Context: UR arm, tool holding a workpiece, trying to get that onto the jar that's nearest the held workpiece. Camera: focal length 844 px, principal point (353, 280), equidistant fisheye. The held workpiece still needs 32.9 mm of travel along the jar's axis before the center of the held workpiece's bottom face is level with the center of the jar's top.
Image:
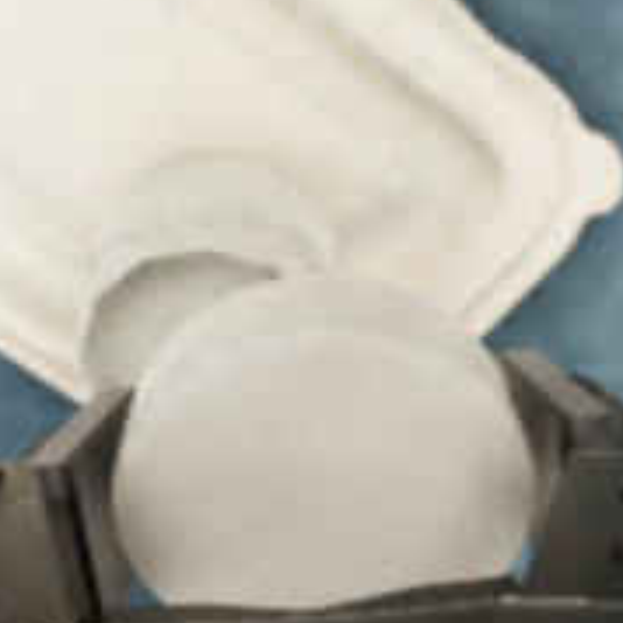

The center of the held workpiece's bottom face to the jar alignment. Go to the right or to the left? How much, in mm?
Left, 19 mm
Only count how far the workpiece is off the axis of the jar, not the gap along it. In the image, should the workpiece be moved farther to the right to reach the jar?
No
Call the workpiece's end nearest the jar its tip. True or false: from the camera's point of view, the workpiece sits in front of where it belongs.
True
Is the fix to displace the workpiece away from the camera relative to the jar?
Yes
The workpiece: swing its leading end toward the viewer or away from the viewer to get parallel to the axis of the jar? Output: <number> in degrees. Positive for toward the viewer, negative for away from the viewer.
+2
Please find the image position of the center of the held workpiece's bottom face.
(321, 447)
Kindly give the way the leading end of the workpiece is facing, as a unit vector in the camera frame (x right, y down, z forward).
[-0.06, -0.42, 0.90]
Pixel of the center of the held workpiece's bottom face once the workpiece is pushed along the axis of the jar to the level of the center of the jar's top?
(311, 328)
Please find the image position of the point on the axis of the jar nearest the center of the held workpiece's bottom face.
(189, 487)
